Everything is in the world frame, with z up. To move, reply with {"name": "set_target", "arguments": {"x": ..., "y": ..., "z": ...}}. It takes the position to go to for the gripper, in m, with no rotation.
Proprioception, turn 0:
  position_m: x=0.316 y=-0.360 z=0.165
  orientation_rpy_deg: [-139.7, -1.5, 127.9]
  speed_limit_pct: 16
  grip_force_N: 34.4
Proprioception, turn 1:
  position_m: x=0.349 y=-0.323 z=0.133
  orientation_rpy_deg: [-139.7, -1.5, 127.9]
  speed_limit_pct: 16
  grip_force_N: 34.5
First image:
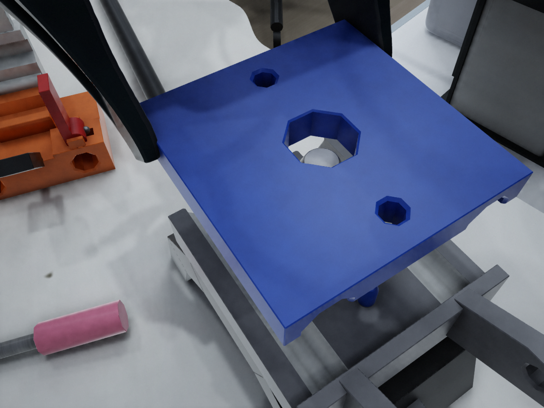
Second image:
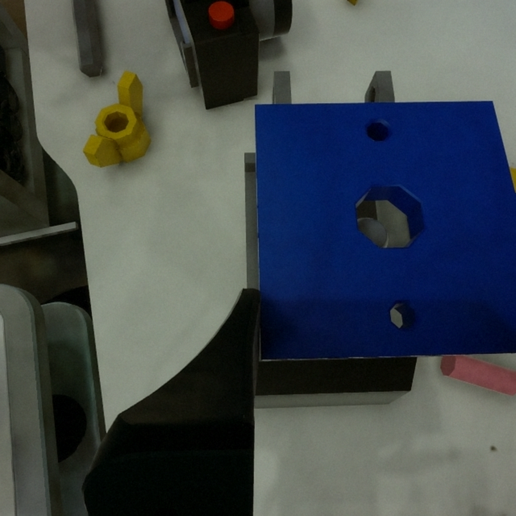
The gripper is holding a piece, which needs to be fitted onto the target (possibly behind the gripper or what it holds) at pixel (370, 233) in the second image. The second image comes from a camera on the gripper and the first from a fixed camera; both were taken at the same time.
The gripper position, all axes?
x=0.349 y=-0.323 z=0.133
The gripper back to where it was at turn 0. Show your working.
Now at x=0.349 y=-0.323 z=0.133
Move by x=-0.033 y=-0.037 z=0.032
x: 0.349 - 0.033 = 0.316
y: -0.323 - 0.037 = -0.360
z: 0.133 + 0.032 = 0.165
Answer: {"name": "set_target", "arguments": {"x": 0.316, "y": -0.360, "z": 0.165}}
